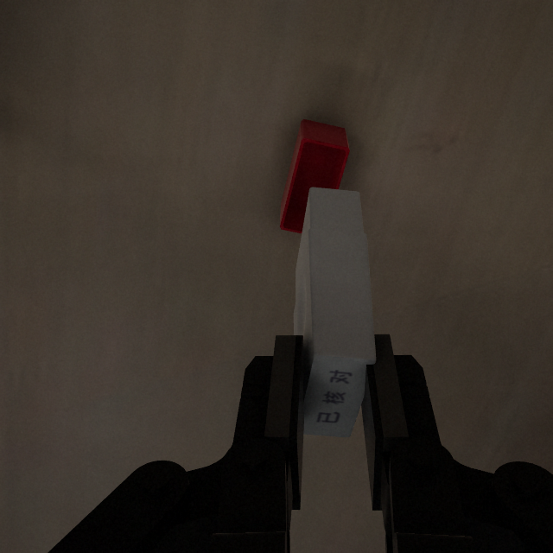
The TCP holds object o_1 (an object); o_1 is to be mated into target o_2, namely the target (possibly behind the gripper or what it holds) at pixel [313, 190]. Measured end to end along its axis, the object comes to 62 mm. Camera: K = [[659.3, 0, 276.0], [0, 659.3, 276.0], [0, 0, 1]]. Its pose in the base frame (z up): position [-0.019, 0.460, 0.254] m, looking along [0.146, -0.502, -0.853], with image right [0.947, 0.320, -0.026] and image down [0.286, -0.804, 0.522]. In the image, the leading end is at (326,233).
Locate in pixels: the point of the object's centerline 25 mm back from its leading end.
(328,291)

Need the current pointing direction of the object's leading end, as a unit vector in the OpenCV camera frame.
[0.03, -0.70, 0.71]

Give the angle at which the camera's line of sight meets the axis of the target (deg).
24.1

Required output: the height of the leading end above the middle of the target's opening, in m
0.0396

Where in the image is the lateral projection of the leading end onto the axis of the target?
(316,242)

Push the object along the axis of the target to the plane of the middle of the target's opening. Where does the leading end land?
(321,182)

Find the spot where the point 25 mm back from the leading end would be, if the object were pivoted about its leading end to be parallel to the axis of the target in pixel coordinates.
(329,275)

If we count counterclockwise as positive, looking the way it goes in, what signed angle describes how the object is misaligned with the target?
6.2°

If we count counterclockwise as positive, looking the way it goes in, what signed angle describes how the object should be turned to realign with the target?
-6.2°

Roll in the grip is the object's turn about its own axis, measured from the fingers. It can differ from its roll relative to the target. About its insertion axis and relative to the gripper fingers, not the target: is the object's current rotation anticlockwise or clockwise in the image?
clockwise

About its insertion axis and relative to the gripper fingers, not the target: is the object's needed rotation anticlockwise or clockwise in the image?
anticlockwise

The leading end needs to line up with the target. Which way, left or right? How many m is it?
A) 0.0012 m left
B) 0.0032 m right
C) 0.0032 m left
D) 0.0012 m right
C

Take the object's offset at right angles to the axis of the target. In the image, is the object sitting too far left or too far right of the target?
Right

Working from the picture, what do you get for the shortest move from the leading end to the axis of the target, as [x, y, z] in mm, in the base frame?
[-1.8, -3.9, 0.0]

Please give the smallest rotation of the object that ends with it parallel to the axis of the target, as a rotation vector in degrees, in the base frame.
[-13, -4, 0]

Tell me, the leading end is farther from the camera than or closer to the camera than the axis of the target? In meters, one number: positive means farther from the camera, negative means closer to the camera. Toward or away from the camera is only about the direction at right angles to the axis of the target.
-0.0029

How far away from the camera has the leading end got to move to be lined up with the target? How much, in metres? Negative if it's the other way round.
0.0029

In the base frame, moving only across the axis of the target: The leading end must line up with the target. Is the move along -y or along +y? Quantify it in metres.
0.0039 m -y

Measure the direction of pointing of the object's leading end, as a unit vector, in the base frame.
[-0.07, 0.22, -0.97]

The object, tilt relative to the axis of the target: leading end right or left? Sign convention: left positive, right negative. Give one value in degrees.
-1.2

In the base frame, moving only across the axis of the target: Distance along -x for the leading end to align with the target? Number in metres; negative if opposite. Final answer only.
0.0018

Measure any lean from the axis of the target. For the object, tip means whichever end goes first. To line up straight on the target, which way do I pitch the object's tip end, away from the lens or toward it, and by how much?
Away from the lens, 13.2°

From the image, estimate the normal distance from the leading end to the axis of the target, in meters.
0.0043
